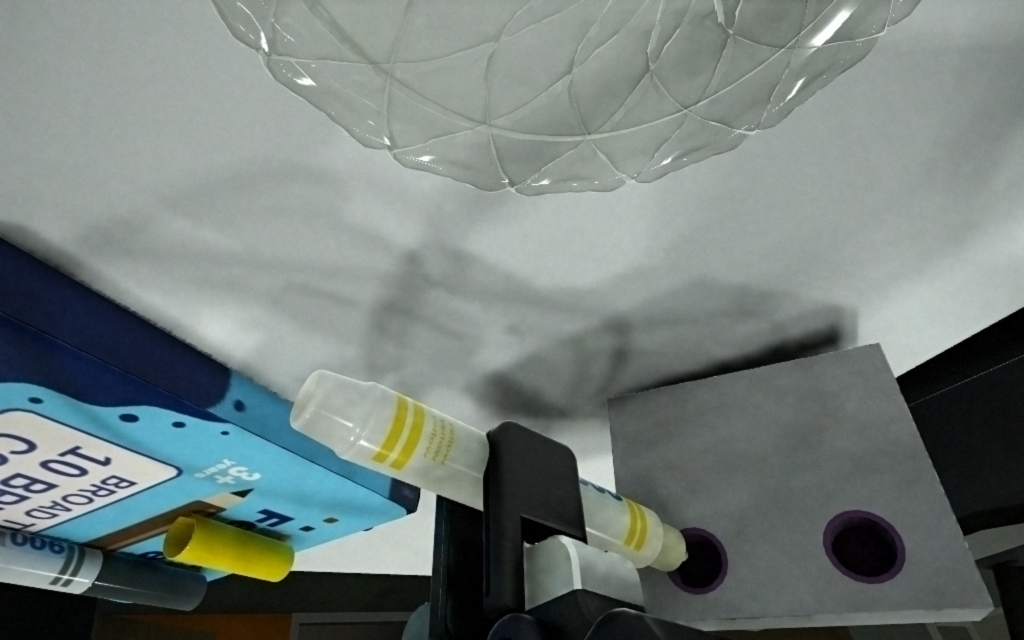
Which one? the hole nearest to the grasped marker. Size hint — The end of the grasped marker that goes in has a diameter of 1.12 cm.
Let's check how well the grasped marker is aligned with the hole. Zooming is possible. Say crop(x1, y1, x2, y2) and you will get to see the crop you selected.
crop(600, 470, 770, 640)
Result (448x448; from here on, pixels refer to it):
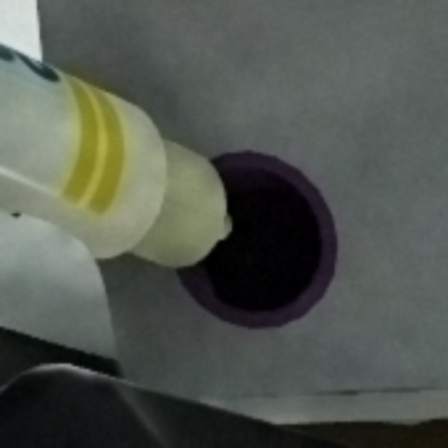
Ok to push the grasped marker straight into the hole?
Not yet. Swing the grasped marker's tail end 21.9° to the right and 5.4° toward the bottom of the picture, pivoting on its leading end. Move the grasped marker 1 mm toward the top of the picture. Then slide it straight in.
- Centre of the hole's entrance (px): (249, 237)
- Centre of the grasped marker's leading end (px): (224, 226)
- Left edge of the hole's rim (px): (182, 244)
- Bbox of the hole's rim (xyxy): [181, 166, 321, 311]
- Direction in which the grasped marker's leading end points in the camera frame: [0.75, 0.46, 0.47]
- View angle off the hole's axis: 15.3°
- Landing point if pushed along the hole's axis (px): (251, 250)
